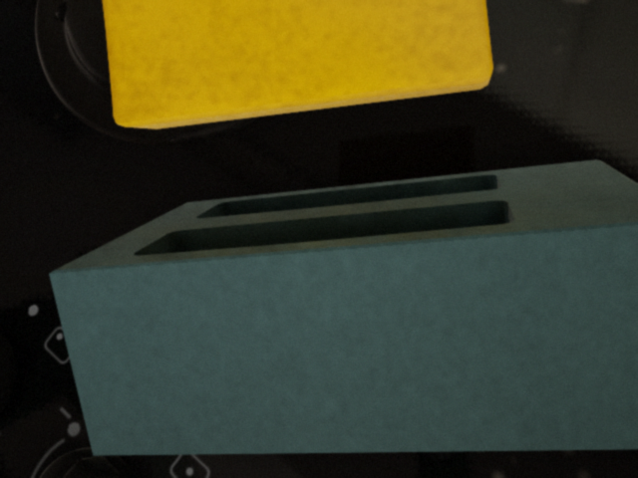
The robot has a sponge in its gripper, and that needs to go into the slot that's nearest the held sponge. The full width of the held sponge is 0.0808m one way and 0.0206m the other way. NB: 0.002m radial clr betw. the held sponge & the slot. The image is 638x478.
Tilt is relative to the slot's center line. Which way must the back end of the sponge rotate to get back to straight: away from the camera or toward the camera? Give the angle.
Toward the camera, 7°
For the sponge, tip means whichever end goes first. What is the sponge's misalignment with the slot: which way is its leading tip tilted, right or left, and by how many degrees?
Left, 2 degrees
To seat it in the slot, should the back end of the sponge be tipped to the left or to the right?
left
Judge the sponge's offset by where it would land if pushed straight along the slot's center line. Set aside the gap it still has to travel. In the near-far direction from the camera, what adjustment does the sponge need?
Move it farther from the camera.
